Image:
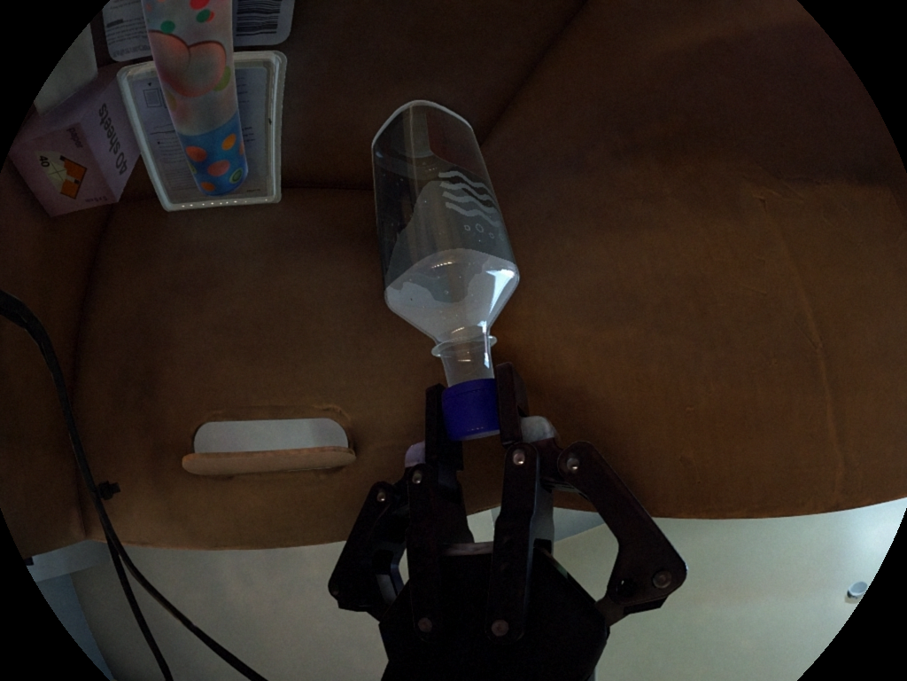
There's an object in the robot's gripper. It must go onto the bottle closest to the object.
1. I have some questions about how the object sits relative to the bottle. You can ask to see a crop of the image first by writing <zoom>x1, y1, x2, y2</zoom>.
<zoom>410, 350, 510, 450</zoom>
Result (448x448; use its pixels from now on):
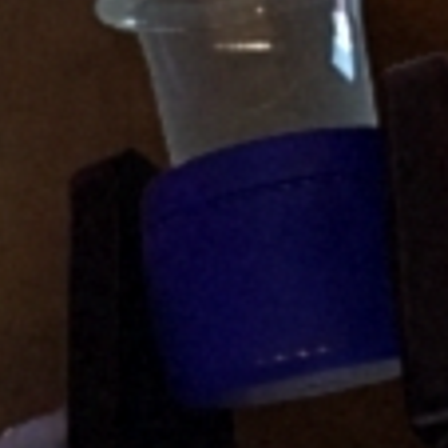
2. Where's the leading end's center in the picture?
[280, 168]
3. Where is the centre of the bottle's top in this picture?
[274, 147]
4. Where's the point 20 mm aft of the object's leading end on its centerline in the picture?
[317, 365]
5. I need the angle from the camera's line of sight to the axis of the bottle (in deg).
83°
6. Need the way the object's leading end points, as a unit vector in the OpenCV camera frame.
[-0.17, -0.91, 0.37]
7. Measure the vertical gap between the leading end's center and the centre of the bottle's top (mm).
3.9 mm
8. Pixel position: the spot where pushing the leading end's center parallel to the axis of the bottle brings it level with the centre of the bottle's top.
[272, 130]
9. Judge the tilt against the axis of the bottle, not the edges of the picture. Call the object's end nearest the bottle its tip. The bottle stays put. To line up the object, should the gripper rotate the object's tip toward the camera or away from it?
Rotate the tip 7° toward the camera.
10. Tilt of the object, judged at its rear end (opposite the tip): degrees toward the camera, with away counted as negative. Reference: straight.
7°
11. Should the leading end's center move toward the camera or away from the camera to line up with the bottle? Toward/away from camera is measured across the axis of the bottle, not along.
Away
